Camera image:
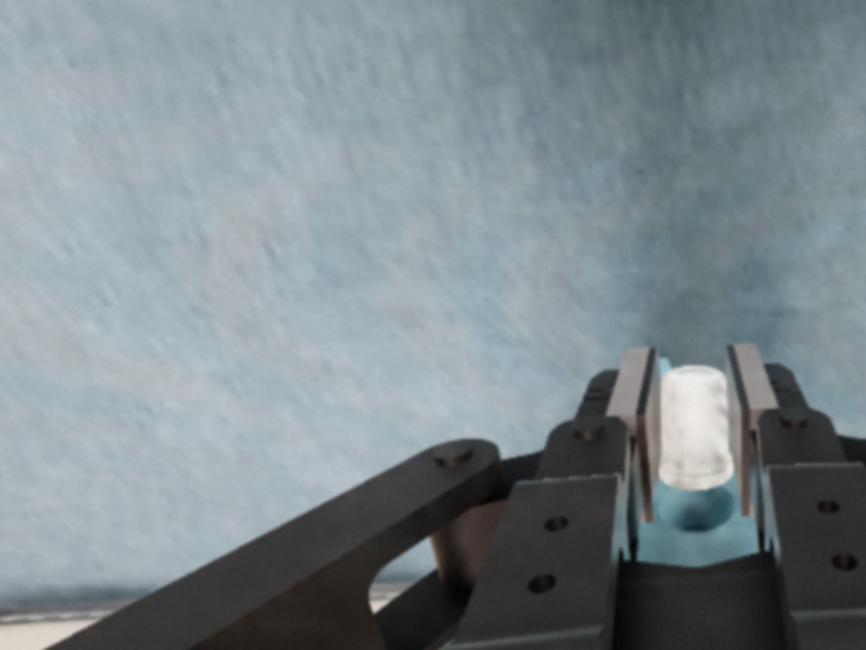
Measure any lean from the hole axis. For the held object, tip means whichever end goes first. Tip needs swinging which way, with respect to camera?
Away from the camera.
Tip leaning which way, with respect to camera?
Toward the camera.
